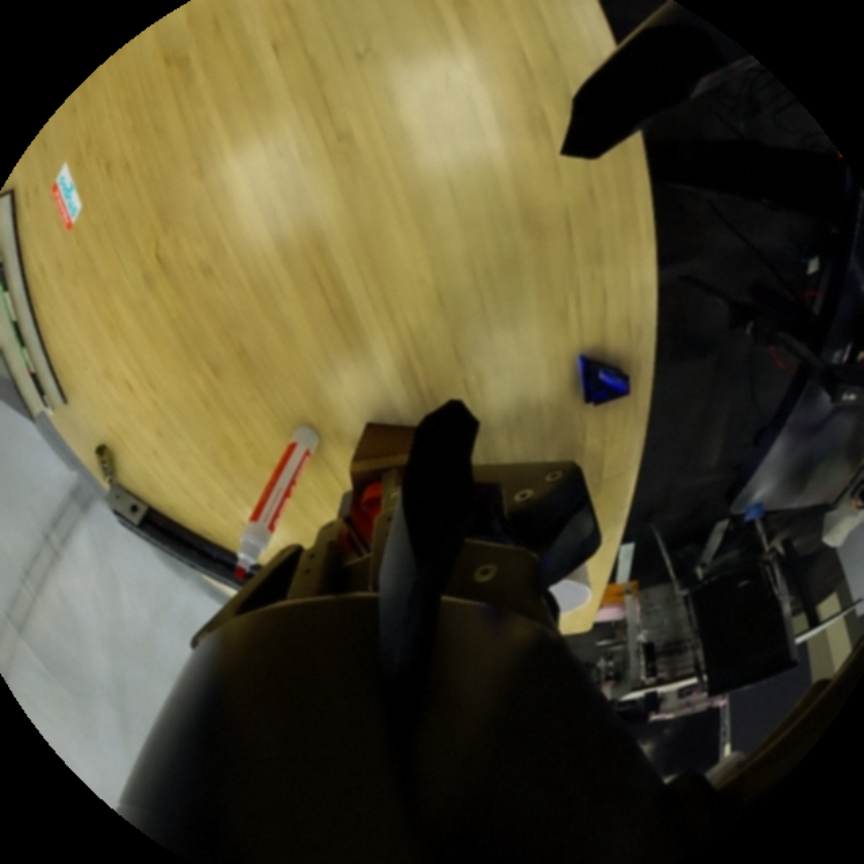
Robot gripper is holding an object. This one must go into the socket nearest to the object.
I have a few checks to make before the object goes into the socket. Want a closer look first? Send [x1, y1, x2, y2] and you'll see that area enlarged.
[310, 420, 450, 560]
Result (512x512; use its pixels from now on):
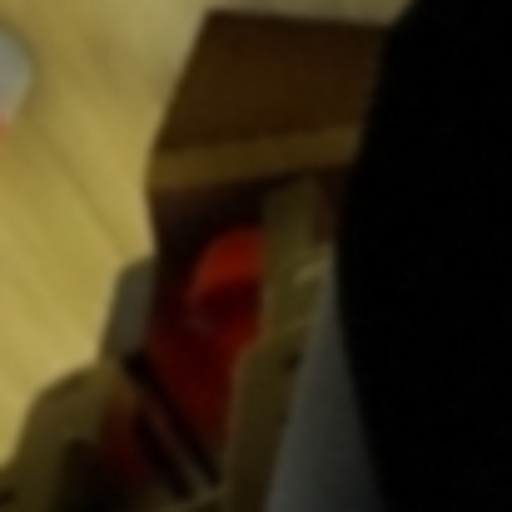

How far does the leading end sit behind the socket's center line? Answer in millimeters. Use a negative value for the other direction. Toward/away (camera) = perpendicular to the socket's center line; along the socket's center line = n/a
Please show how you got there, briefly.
Leading end at (252, 277), socket at (254, 274)
Gap along the axis ≈ 1.2 mm
Pushed straight in, it lands at (252, 274)
Its miss has a component of 0.3 px away from the viewer
Scale that way ≈ 6.44 px/mm
Offset = 0.3 / 6.44 = 0.0 mm
Answer: 0.0

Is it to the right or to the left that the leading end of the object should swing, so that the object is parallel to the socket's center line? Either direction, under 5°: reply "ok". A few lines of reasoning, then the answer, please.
Leading end at (252, 277)
20 mm back along its center line: (253, 334)
If it were straight, that would be at (261, 332)
The difference has a component of 8.1 px to the left
At about 7.82 px/mm, that's 8.1 / 7.82 = 1.0 mm
Its rear end leans asin(1.0 / 20) = 3° that way, so its leading end points to the right
Answer: ok
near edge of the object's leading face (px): (244, 227)
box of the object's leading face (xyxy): [198, 227, 306, 326]
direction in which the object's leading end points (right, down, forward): [-0.15, -0.19, 0.97]
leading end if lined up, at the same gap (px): (255, 277)
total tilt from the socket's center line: 3°
